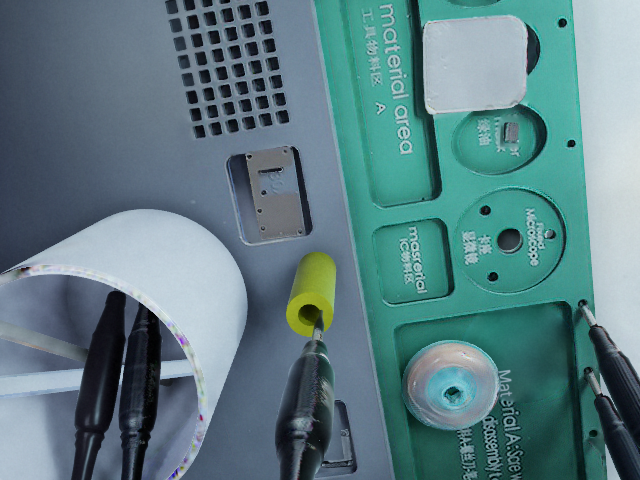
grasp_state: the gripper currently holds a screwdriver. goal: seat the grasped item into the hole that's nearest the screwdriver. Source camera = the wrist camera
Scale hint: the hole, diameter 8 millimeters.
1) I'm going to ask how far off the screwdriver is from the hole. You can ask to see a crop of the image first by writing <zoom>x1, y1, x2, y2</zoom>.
<zoom>270, 270, 370, 370</zoom>
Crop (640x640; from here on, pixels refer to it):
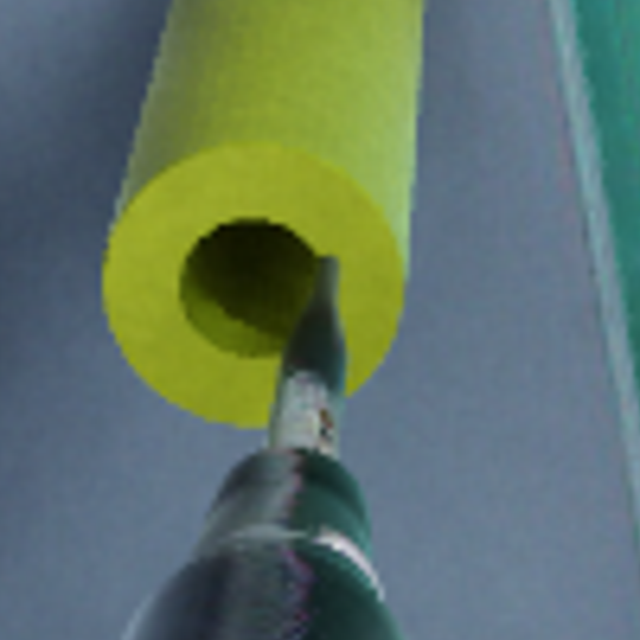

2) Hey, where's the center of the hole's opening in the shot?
(252, 288)

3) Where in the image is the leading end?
(329, 259)

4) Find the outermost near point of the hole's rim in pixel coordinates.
(262, 219)

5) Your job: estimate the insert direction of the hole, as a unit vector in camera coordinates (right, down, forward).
[0.04, -0.25, 0.97]

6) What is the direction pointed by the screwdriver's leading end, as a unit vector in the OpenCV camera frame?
[0.05, -0.22, 0.97]

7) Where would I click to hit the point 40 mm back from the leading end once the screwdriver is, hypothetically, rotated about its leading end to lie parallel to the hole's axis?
(290, 592)

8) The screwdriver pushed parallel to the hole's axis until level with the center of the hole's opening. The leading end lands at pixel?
(330, 249)

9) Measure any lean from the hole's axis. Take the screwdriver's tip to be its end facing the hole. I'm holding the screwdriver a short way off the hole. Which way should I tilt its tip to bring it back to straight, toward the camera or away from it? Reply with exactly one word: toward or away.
toward

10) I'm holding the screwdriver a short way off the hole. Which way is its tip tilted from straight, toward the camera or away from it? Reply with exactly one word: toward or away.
away

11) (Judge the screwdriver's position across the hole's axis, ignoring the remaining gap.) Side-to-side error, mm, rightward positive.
3.8 mm

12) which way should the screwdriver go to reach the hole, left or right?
left

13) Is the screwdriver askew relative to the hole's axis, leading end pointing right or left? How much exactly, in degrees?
right, 0.6°

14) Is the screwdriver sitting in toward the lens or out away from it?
in

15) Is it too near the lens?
Yes
